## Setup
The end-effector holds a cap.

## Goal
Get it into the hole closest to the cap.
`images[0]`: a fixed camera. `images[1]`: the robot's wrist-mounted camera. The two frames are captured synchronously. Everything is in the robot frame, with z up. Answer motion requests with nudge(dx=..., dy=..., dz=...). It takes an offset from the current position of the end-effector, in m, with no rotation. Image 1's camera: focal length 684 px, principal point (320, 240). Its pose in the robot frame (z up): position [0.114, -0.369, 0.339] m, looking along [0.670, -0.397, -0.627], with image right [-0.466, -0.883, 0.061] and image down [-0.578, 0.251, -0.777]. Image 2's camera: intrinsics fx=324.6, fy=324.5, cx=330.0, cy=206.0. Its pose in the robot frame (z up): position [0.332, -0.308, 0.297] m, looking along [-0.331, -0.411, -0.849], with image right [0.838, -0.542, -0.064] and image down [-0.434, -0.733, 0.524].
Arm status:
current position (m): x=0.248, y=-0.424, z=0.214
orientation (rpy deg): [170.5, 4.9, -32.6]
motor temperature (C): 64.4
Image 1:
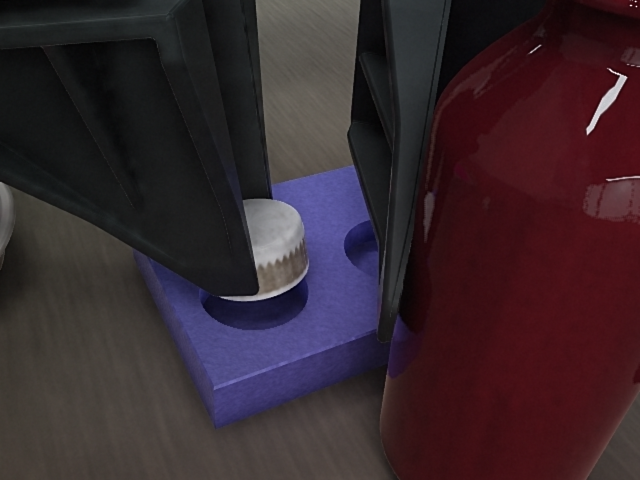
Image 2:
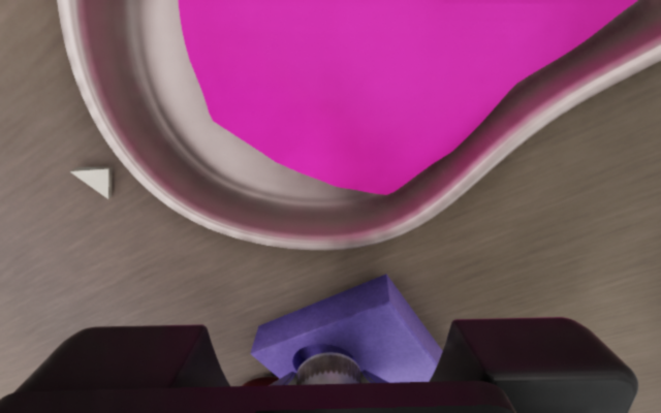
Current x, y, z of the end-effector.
x=0.248, y=-0.424, z=0.214
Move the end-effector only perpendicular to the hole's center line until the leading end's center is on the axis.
nudge(dx=-0.002, dy=0.001, dz=0.000)
